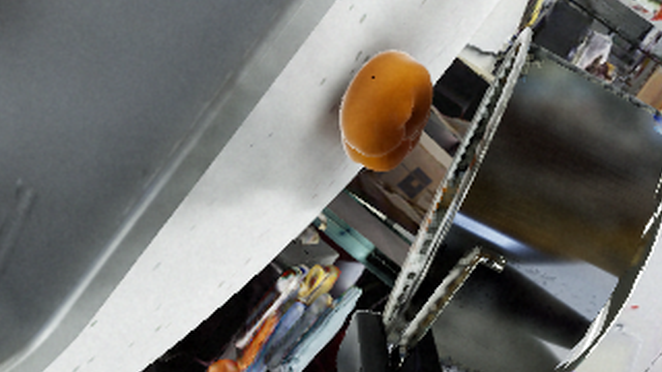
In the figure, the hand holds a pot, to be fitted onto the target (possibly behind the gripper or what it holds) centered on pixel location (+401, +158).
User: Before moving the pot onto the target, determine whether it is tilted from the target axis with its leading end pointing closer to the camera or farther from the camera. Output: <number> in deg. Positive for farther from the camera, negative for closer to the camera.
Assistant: -7.3
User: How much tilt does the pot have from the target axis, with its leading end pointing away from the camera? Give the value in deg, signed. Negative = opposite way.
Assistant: -7.3
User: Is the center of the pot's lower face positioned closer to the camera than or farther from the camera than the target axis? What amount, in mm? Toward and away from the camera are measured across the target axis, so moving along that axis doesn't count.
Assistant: Can't tell exactly from this view: probably between 0.0 mm and 19.0 mm farther. A closer look or another angle would help.
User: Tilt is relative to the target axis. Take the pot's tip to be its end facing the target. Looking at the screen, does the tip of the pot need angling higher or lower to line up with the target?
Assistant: Higher
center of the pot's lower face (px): (444, 191)
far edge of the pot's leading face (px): (437, 190)
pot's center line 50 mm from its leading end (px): (563, 246)
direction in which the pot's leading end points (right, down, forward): [-0.90, -0.43, 0.03]
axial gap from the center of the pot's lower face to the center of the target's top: 19.8 mm
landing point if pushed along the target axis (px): (404, 159)
